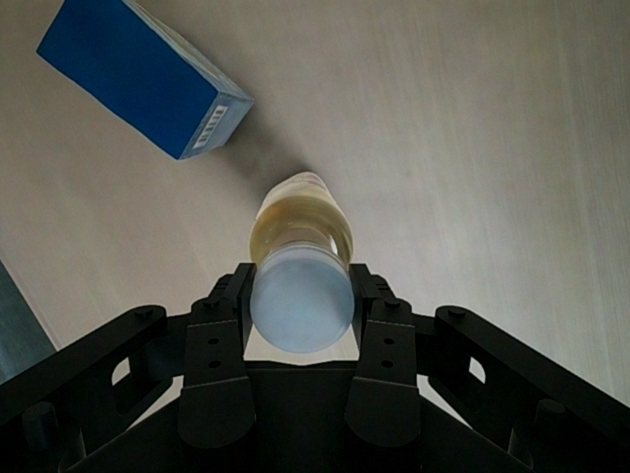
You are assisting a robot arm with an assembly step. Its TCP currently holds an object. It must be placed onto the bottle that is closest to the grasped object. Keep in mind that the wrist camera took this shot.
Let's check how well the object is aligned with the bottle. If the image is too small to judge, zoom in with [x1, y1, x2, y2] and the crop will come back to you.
[260, 190, 430, 360]
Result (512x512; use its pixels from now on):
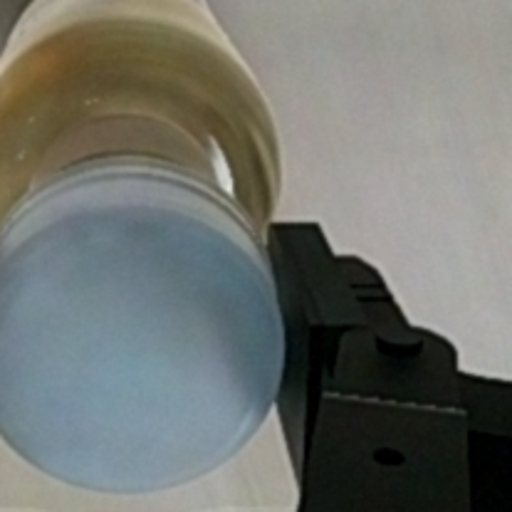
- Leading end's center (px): (127, 293)
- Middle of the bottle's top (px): (125, 254)
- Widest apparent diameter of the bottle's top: 220 px
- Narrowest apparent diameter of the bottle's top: 205 px
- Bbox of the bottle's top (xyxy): [15, 149, 234, 354]
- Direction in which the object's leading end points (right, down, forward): [-0.04, -0.29, 0.96]
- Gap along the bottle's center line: 21 mm
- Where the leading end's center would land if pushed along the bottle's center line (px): (127, 241)
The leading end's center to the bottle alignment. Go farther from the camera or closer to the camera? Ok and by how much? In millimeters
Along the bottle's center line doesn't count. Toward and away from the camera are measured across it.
2 mm farther
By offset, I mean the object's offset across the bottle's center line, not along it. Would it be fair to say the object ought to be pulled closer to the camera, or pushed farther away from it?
pushed
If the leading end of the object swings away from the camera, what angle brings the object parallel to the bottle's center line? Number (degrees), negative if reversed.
2
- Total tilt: 2°
